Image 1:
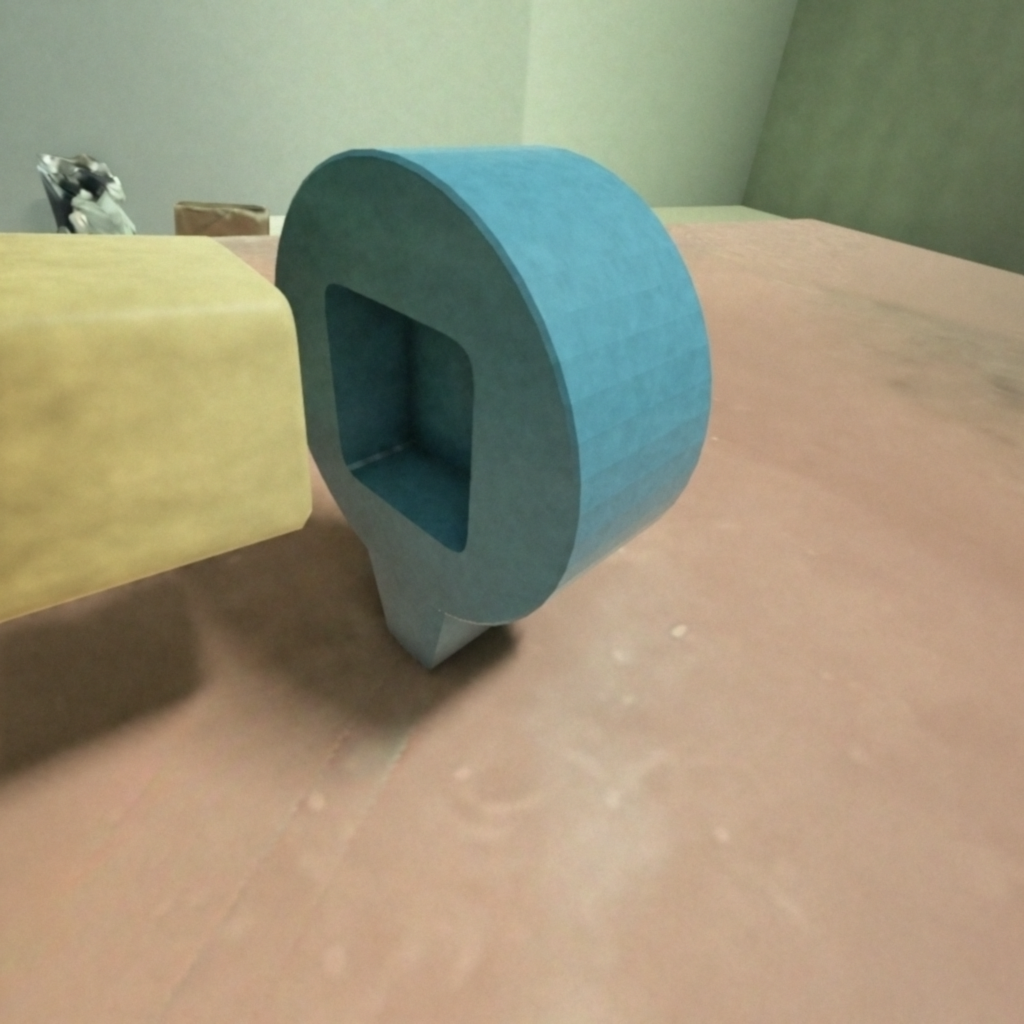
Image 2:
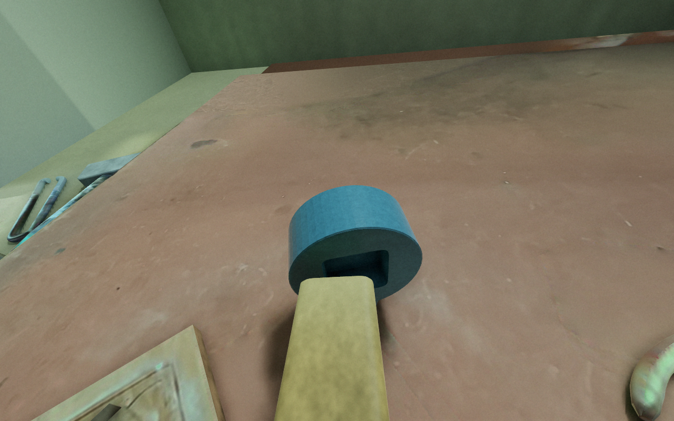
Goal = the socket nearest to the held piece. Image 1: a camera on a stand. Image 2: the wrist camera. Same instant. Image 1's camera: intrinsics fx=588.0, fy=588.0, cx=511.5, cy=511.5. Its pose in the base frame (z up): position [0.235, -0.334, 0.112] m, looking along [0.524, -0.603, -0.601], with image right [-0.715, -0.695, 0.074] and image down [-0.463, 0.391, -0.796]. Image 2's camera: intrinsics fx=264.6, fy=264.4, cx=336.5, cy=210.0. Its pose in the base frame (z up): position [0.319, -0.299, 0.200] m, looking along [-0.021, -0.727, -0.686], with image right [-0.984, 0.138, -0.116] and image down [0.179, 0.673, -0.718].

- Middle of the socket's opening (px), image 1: (395, 421)
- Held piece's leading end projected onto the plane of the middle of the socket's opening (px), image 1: (352, 358)
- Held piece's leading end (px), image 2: (339, 295)
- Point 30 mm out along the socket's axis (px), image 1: (225, 484)
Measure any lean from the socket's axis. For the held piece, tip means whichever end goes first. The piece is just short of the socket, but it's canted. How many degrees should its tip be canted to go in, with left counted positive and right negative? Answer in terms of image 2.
+9°
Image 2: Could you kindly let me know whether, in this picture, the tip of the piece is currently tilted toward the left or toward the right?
The tip is tilted toward the right.
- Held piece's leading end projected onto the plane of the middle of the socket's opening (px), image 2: (335, 271)
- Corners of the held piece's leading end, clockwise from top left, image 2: (300, 277), (371, 273), (374, 311), (313, 313)
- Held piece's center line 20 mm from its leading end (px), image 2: (338, 332)
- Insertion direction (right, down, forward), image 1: [0.70, -0.39, 0.60]
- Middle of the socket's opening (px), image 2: (356, 274)
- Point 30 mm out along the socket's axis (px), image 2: (367, 323)
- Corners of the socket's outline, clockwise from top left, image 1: (320, 275), (475, 346), (467, 563), (343, 470)
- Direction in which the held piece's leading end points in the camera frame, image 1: [0.80, -0.26, 0.54]
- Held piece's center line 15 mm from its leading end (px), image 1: (165, 395)
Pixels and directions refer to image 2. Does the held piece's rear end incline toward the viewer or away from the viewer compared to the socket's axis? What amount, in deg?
4 degrees toward
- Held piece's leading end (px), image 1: (268, 381)
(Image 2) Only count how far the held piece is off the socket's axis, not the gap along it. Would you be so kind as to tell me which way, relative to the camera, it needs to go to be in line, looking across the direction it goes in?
Away from the camera
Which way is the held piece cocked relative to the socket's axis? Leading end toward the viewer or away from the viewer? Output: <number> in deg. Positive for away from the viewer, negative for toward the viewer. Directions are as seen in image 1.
-6
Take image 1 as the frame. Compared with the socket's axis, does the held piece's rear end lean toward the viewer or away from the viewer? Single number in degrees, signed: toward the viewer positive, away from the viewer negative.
-6
